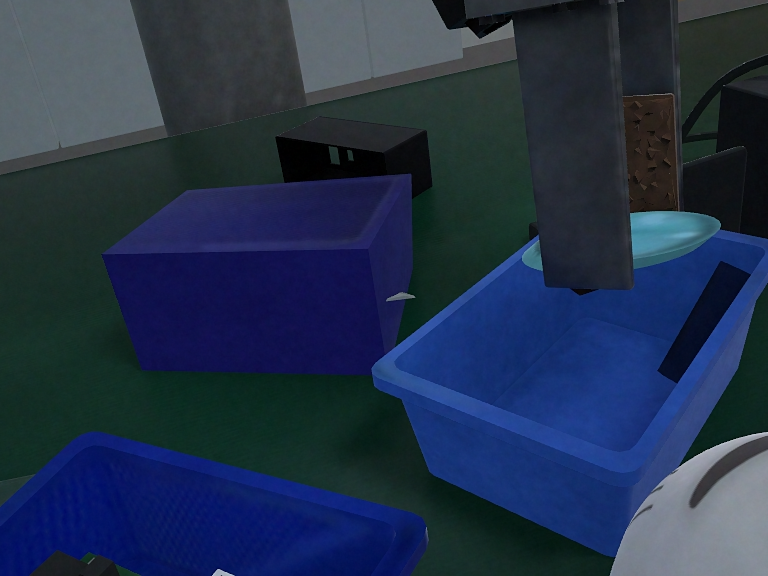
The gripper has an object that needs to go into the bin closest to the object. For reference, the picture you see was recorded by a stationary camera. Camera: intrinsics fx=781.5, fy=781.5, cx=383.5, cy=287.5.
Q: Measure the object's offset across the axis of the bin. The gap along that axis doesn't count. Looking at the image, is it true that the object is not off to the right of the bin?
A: No

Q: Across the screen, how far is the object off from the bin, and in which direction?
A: 5.0 mm to the right

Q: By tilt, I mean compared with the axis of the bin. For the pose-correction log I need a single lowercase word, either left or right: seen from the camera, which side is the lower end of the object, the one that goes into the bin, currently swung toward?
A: right

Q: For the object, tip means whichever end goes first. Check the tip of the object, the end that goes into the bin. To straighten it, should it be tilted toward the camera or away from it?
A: Away from it

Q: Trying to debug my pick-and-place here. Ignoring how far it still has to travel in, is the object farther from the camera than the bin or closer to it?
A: Farther

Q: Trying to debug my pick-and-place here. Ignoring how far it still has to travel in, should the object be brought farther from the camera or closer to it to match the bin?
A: Closer
